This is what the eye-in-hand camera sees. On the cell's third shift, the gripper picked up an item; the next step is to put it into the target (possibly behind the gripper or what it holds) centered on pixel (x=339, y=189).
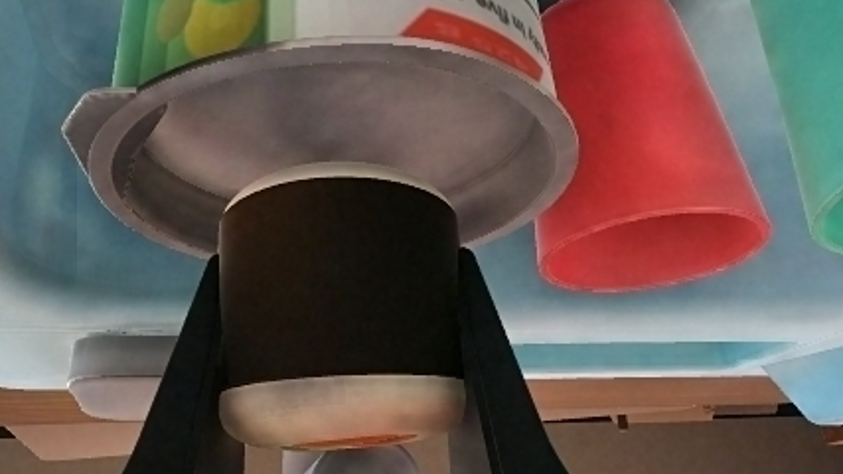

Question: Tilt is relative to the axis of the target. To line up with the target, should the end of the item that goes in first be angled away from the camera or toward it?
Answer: away
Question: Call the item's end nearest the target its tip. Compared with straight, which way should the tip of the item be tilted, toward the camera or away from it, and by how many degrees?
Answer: Away from the camera, 4°
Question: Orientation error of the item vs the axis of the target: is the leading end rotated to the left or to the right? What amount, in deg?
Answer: 0°
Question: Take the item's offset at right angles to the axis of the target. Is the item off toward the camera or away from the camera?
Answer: away from the camera
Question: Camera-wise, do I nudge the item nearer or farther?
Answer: nearer
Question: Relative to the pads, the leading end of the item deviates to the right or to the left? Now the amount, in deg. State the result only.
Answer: left, 1°
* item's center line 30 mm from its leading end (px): [347, 421]
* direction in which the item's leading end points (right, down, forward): [-0.06, -0.91, 0.42]
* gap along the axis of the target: 0.9 mm
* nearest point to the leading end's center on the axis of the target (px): [340, 195]
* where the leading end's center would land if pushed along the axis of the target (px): [339, 194]
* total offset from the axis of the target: 1.7 mm
